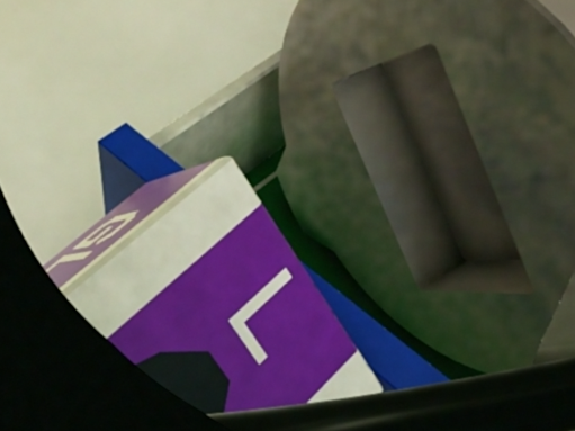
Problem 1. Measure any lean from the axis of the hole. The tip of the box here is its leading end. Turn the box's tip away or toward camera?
toward
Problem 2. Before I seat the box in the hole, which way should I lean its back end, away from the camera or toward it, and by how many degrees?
Away from the camera, by 2 degrees.
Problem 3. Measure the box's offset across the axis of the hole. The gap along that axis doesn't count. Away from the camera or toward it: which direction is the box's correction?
Away from the camera.
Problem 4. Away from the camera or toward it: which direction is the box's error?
Toward the camera.
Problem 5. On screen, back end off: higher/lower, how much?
Lower, 11°
